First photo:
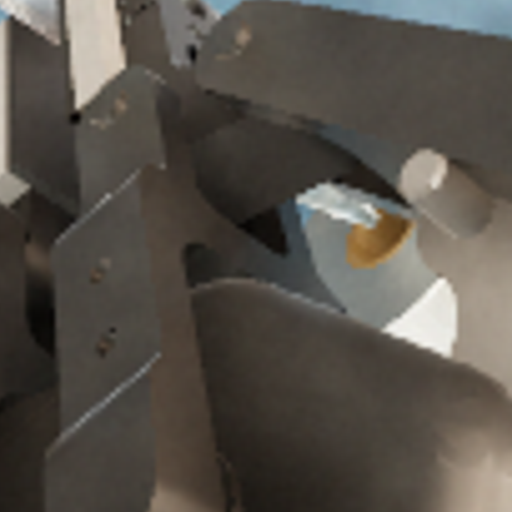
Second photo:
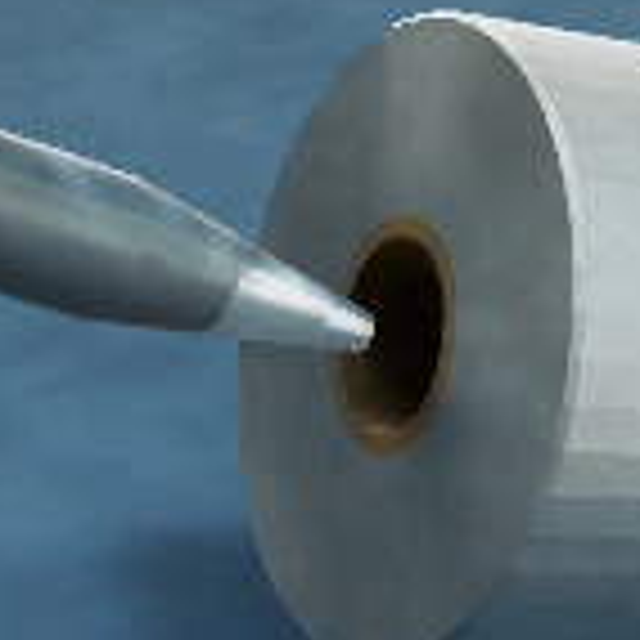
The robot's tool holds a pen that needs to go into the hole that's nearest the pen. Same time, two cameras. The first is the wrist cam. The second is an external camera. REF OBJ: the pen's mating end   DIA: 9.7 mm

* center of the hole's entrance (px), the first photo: (382, 227)
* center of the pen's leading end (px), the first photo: (372, 220)
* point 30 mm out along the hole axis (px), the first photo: (262, 128)
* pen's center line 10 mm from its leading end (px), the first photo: (336, 195)
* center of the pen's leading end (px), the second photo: (361, 332)
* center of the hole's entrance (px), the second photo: (391, 333)
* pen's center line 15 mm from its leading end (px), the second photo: (177, 271)
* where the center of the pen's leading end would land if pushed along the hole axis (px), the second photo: (392, 334)
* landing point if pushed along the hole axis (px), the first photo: (381, 228)
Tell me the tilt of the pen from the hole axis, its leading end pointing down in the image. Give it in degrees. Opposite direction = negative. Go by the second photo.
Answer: +11
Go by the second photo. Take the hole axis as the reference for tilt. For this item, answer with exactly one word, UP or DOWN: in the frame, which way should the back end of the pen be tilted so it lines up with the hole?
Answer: DOWN
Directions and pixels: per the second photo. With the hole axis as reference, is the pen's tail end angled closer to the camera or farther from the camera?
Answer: closer
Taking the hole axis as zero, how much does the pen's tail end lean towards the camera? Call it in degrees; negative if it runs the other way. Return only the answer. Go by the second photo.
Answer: +4
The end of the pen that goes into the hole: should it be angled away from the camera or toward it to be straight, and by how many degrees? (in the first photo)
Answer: Toward the camera, 12°
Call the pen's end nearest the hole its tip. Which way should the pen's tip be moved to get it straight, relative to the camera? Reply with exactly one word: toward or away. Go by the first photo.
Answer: toward
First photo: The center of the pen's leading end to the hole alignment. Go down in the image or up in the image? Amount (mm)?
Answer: 0.2 mm up
